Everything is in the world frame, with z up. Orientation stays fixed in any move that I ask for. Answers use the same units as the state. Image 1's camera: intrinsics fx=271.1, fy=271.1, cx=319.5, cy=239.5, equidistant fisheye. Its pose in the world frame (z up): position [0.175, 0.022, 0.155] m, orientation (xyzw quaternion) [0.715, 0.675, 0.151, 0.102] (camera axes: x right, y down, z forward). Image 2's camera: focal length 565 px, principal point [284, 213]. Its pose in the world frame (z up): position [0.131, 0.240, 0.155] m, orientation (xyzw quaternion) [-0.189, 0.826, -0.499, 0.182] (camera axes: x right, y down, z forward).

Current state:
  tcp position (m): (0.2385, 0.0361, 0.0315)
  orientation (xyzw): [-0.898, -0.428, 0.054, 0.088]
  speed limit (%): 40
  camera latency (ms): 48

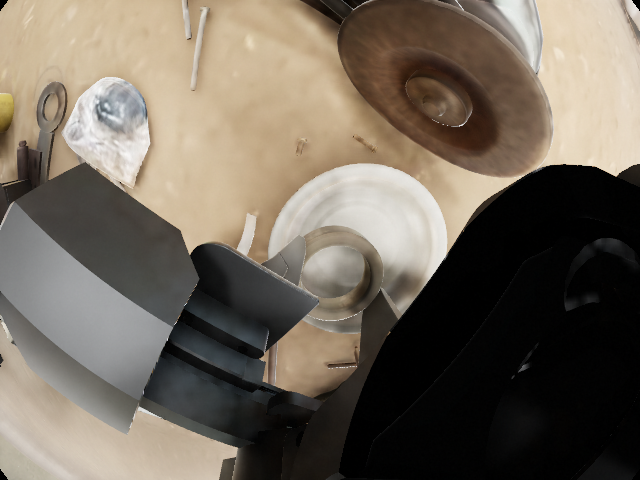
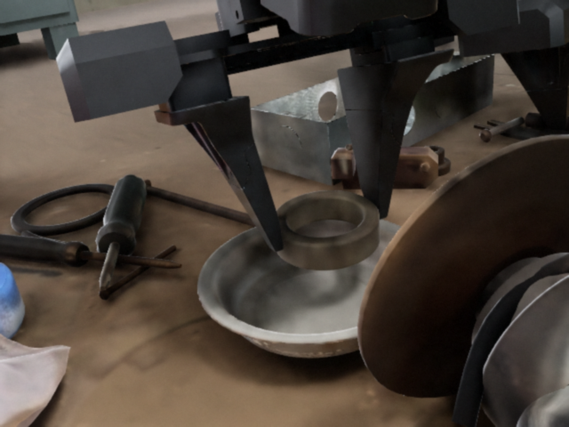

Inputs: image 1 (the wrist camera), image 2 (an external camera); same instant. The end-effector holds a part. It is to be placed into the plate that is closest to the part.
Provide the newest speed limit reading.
40%

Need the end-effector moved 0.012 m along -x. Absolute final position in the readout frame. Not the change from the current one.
(0.2265, 0.0361, 0.0315)
